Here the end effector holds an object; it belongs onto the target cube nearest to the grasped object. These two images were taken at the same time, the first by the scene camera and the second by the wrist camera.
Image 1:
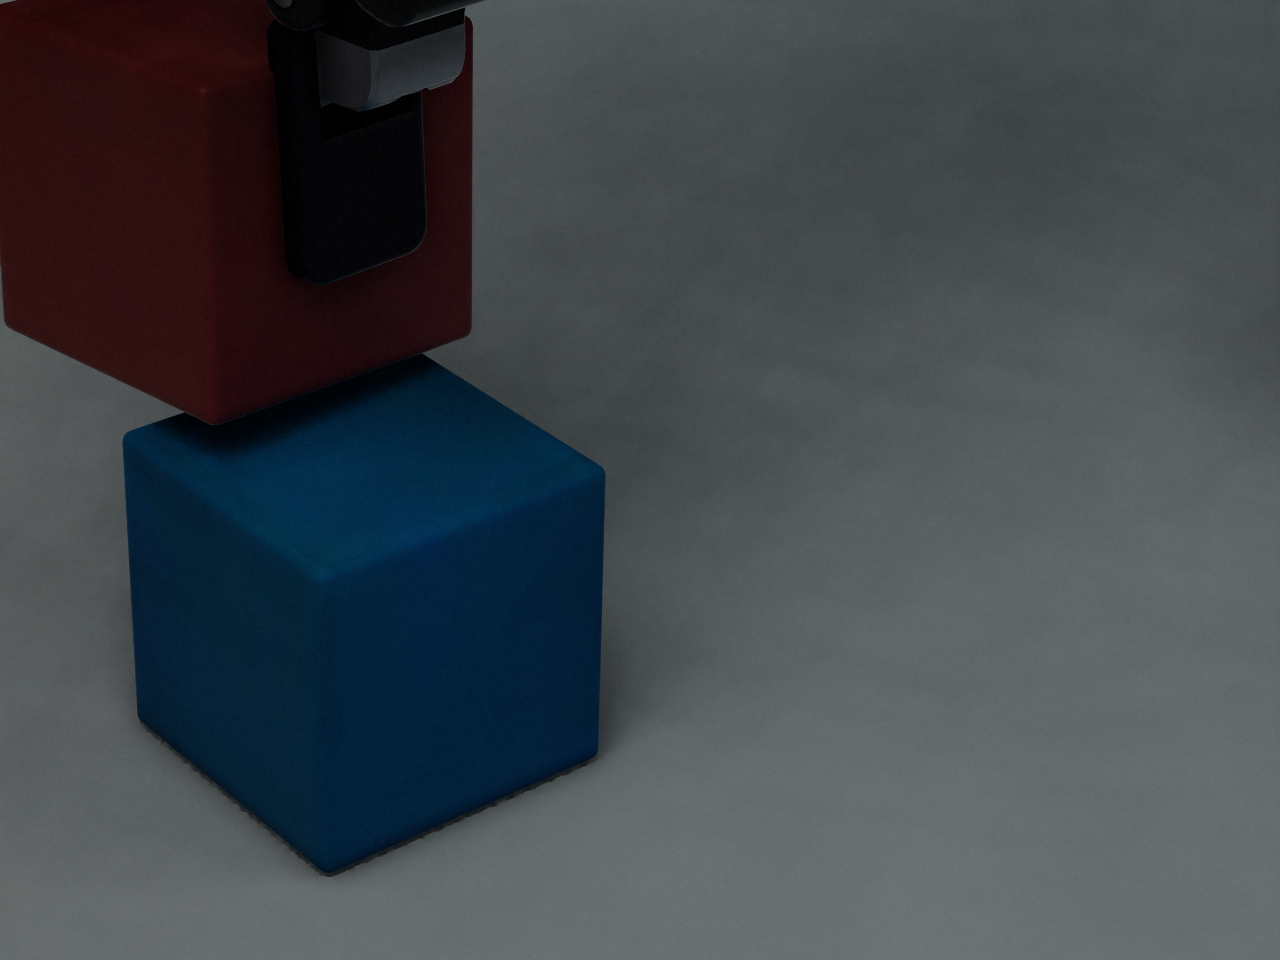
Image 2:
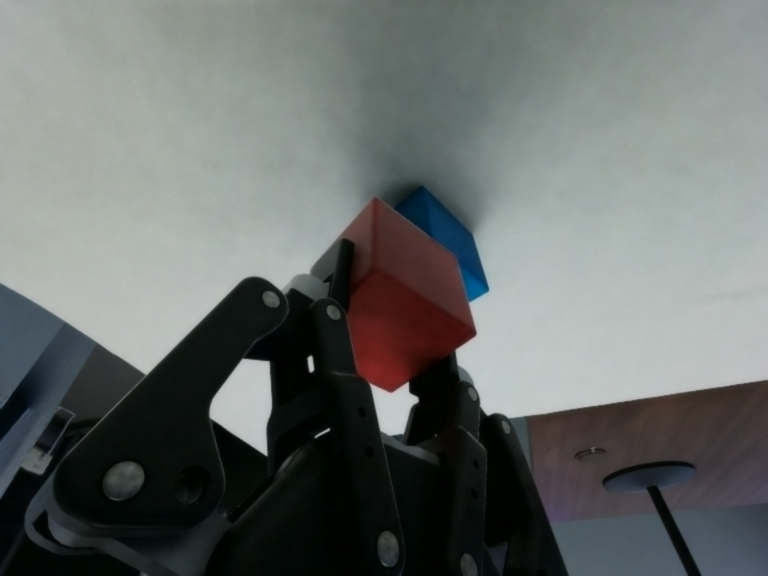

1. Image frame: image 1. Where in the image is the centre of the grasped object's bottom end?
[238, 333]

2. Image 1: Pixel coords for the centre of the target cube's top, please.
[362, 447]

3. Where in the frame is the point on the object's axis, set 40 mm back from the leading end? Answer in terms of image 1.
[231, 73]

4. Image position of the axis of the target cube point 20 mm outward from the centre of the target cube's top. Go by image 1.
[360, 321]

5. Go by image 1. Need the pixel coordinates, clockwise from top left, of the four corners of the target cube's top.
[116, 429], [401, 334], [611, 466], [318, 576]

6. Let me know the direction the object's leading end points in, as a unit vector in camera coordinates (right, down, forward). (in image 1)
[-0.02, 0.91, 0.42]

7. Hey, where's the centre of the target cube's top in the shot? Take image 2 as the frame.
[425, 291]

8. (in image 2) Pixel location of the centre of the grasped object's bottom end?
[382, 262]

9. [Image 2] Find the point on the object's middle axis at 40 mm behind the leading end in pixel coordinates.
[383, 324]

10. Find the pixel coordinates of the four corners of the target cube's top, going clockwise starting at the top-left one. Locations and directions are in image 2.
[358, 292], [432, 238], [491, 291], [419, 332]

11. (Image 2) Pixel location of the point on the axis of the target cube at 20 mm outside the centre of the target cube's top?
[429, 321]

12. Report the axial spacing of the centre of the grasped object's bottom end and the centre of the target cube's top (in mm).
3.8 mm

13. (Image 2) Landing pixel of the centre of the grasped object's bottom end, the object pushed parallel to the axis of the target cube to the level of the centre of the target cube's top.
[382, 256]

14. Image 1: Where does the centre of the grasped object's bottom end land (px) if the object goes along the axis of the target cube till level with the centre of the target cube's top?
[239, 356]

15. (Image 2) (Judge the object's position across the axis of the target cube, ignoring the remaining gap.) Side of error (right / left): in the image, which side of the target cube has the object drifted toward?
Left

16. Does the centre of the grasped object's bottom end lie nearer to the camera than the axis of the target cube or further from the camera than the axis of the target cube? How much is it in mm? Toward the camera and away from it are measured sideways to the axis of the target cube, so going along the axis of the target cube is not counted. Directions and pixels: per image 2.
Nearer, 27.1 mm

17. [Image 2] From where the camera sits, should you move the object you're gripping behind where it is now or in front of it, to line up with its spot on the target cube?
Behind

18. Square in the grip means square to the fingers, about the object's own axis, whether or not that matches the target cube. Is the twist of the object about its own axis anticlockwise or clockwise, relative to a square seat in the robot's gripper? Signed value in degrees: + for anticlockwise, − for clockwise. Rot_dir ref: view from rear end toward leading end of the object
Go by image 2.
2

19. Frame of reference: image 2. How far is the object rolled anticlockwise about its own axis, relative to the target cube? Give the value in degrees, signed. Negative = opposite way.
6

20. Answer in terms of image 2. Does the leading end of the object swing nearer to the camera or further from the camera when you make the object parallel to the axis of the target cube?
Nearer

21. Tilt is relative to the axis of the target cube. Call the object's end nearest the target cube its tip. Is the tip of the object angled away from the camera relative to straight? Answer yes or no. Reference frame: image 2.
yes
